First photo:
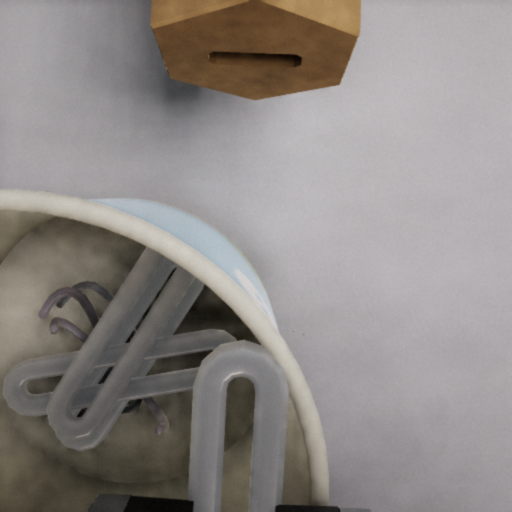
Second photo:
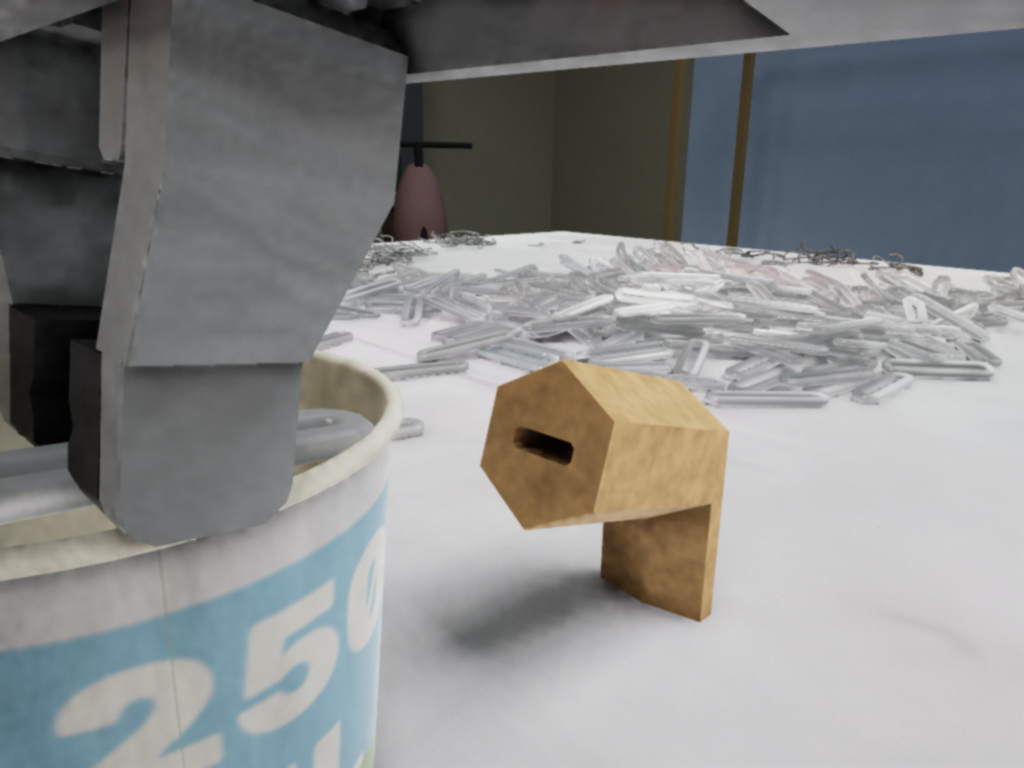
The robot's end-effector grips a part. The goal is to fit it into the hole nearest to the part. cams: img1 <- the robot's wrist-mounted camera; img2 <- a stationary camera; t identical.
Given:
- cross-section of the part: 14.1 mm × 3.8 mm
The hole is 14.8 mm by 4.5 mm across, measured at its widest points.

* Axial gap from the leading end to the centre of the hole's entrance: 44.3 mm
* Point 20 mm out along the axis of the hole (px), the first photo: (250, 183)
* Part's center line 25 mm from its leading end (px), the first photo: (234, 502)
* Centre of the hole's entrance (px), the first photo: (255, 59)
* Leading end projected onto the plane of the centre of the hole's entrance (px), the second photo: (544, 435)
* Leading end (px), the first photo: (243, 341)
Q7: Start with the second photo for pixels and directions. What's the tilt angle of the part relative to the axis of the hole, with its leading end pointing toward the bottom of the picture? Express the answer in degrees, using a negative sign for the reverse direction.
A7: -10.7
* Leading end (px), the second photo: (364, 425)
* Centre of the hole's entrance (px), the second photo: (542, 445)
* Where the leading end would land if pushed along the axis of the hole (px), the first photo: (254, 53)
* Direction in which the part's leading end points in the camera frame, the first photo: [0.06, -0.99, -0.10]
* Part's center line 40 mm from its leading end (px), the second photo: (66, 475)
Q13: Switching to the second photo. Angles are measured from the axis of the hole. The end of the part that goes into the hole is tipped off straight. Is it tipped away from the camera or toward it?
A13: toward
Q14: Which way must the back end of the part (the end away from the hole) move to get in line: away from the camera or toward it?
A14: Toward it
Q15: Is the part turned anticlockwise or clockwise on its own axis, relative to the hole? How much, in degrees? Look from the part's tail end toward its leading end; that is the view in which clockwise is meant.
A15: Anticlockwise, 0.6 degrees
